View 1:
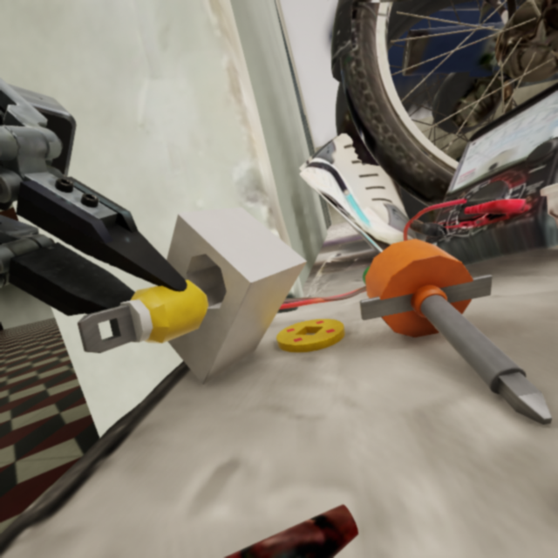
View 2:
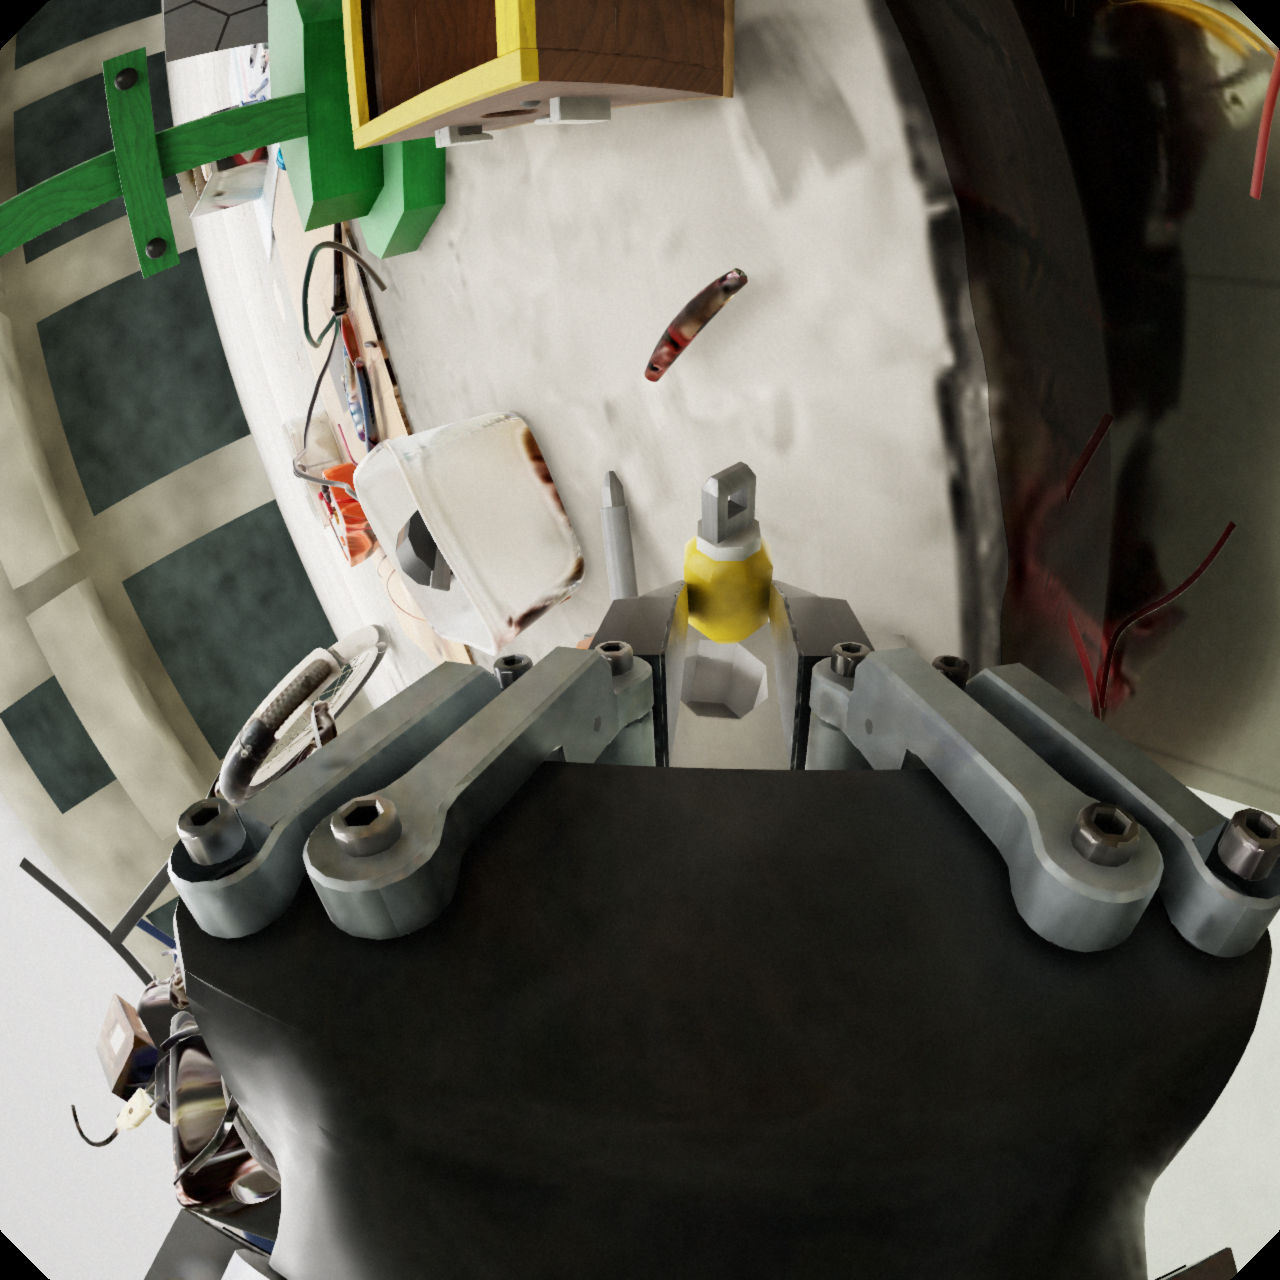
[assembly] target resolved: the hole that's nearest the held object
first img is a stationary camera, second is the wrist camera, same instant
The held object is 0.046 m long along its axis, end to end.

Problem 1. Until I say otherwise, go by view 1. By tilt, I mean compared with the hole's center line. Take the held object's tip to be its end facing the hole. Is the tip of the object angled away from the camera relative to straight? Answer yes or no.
yes

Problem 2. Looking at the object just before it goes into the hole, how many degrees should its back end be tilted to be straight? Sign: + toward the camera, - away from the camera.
-5.9°

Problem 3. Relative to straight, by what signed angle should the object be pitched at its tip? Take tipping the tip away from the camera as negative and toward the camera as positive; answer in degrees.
+5.9°

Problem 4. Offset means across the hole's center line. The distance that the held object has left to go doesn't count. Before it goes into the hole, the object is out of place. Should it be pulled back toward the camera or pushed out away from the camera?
Pushed out

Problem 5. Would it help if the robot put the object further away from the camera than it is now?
Yes

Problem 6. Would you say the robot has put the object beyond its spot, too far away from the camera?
No

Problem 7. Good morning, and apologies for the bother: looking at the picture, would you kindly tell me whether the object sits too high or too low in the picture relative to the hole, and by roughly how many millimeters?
Too low, by 6.9 mm

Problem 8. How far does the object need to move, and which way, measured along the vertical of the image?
6.9 mm toward the top

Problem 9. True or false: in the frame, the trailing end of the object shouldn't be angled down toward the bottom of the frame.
False

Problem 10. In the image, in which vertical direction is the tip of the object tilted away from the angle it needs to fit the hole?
Down

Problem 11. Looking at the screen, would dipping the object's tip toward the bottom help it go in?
No
